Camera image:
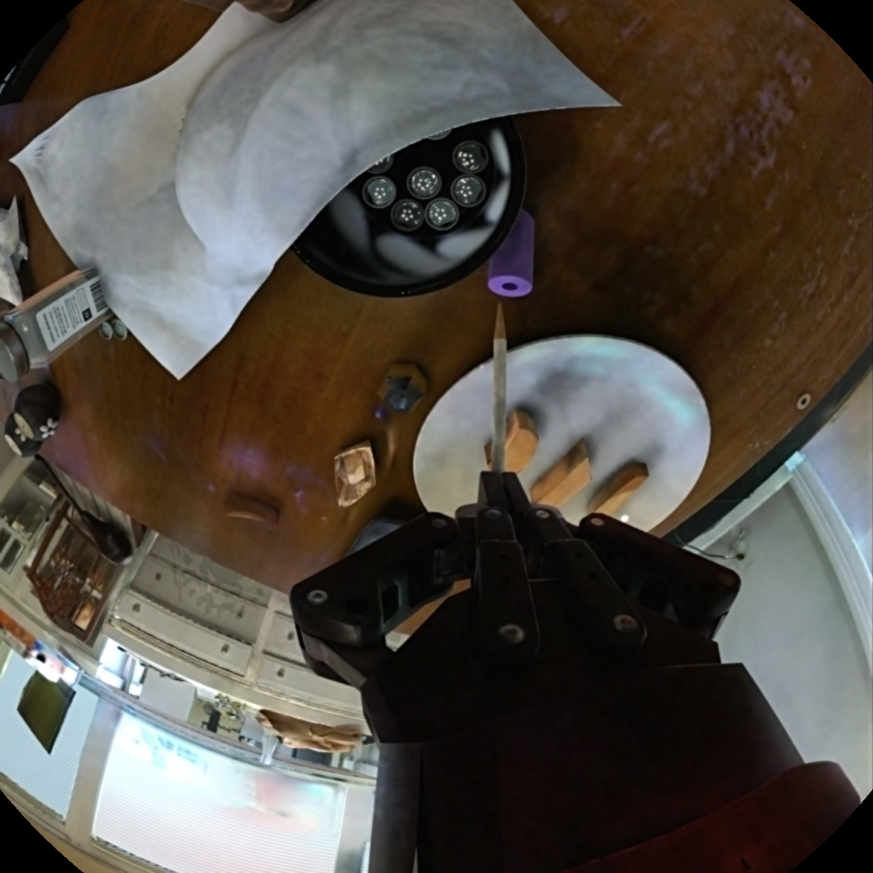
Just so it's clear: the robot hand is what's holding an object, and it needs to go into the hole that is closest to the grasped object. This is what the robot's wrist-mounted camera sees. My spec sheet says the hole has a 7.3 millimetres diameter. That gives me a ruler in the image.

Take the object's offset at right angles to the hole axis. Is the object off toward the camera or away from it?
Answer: away

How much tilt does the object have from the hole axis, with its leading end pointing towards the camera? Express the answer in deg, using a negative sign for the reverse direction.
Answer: 3

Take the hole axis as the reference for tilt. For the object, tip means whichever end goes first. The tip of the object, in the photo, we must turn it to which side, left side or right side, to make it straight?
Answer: right

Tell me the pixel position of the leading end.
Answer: (499, 298)

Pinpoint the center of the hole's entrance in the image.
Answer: (509, 286)

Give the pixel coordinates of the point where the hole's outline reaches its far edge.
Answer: (509, 290)

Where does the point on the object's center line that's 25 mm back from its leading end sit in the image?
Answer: (499, 349)

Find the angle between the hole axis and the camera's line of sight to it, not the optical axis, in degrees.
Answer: 61

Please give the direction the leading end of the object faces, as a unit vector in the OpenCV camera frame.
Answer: [0.04, -1.00, 0.05]

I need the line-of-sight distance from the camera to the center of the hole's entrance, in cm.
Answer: 18.3 cm

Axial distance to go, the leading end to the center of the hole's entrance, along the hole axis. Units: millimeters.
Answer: 4.7 mm

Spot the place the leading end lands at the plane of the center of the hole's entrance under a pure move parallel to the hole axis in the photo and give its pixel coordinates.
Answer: (500, 290)
